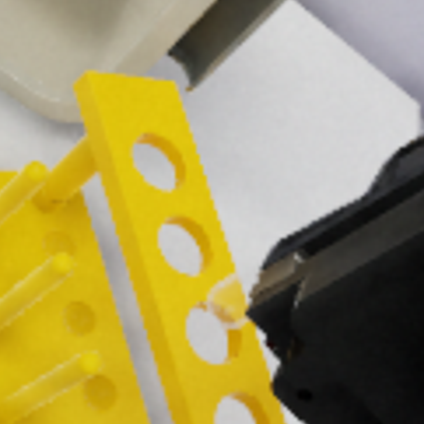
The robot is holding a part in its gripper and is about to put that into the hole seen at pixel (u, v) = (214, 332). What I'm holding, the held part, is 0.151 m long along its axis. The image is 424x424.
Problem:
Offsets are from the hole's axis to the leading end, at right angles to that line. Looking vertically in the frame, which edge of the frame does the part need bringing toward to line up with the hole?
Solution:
The bottom edge
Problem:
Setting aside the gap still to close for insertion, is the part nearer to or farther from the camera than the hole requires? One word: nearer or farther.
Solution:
nearer
